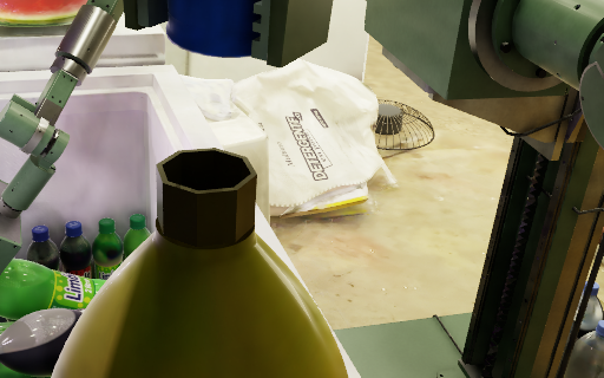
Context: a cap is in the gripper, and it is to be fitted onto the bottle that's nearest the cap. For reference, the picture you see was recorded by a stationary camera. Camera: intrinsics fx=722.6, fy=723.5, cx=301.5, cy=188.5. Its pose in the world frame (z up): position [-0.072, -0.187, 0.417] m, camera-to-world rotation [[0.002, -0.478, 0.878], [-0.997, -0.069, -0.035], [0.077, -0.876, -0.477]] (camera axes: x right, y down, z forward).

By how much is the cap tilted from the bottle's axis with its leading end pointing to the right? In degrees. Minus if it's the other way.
+3
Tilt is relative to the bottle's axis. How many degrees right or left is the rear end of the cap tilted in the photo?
3° left.
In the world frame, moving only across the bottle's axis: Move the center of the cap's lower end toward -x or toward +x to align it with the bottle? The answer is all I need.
-x
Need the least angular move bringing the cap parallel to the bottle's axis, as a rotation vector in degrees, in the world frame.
[2, 6, 0]
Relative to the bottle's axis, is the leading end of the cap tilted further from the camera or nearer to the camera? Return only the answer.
further
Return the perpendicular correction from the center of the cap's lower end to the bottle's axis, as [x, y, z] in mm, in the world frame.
[-12.9, 4.0, 0.0]
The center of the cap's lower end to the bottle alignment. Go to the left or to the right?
left
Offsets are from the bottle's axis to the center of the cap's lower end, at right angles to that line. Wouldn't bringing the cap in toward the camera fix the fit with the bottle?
Yes
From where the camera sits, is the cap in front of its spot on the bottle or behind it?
behind
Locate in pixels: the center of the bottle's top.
(207, 169)
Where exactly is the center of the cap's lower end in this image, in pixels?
(231, 30)
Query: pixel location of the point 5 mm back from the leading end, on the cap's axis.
(231, 11)
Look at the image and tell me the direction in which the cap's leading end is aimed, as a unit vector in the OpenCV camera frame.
[-0.04, 0.82, 0.57]
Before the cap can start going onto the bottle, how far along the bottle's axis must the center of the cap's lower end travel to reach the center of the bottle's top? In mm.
31.8 mm
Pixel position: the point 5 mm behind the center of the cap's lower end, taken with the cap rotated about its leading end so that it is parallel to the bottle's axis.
(232, 10)
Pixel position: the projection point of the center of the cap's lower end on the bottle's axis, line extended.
(209, 45)
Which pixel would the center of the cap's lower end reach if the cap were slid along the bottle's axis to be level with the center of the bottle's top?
(227, 148)
